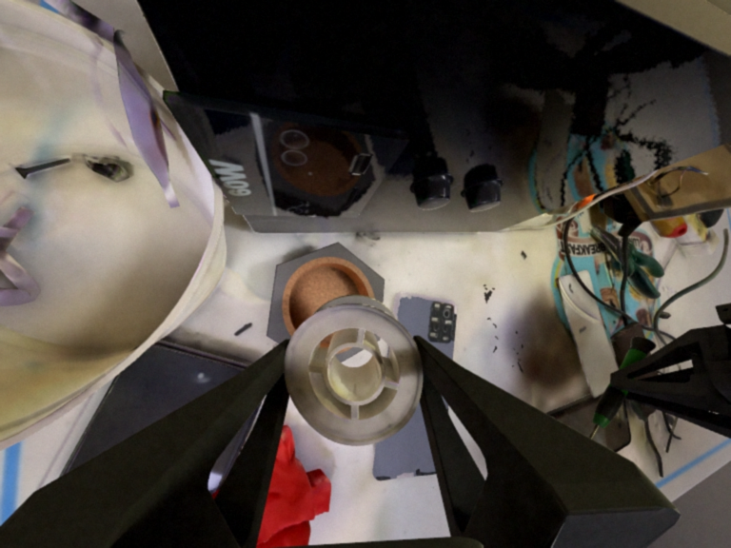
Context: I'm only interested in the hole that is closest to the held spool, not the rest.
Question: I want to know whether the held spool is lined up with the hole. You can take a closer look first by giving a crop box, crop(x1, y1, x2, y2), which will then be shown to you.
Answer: crop(210, 240, 450, 480)
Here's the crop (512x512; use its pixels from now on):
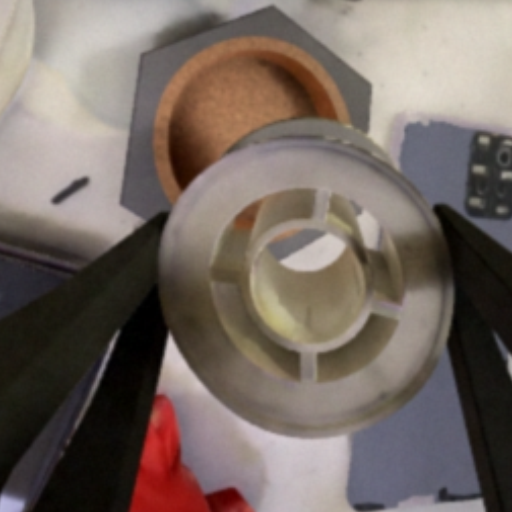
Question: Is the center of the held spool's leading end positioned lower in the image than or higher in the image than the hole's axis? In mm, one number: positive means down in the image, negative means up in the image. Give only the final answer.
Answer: +22
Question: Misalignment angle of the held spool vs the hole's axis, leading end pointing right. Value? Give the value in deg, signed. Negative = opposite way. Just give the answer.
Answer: +19
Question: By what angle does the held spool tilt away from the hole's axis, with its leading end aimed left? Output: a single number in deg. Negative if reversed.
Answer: -19
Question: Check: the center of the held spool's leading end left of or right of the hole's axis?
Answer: Right
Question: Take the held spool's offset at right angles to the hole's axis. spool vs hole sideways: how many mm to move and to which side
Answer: 4 mm, left
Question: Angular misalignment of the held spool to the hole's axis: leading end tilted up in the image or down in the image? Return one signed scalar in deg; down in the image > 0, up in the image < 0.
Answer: -5
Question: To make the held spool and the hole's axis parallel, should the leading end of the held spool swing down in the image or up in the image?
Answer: Down
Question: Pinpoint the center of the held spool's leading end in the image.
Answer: (307, 231)
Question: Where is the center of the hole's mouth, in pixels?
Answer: (258, 138)
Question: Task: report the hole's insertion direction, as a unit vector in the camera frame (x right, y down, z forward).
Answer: [-0.35, 0.09, 0.93]
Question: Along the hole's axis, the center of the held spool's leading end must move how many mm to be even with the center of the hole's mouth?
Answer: Unclear from nearly end-on: roughly 34 to 52 mm. A look from the side would settle it.
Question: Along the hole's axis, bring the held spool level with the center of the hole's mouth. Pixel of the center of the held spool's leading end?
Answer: (269, 207)
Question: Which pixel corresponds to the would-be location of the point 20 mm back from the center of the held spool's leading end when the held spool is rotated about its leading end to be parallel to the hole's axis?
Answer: (336, 250)
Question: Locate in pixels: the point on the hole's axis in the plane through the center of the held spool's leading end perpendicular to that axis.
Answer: (293, 143)
